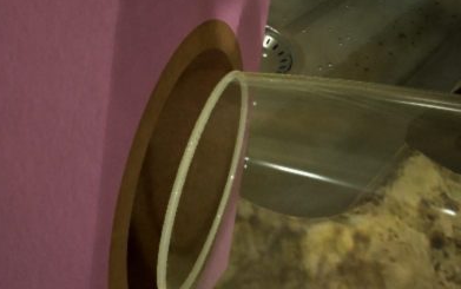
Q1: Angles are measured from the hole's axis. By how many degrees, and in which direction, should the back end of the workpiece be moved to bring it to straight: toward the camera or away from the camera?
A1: 4°, toward the camera
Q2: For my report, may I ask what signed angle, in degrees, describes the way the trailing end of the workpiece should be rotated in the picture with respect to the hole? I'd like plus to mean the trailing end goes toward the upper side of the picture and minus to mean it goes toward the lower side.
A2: +3°
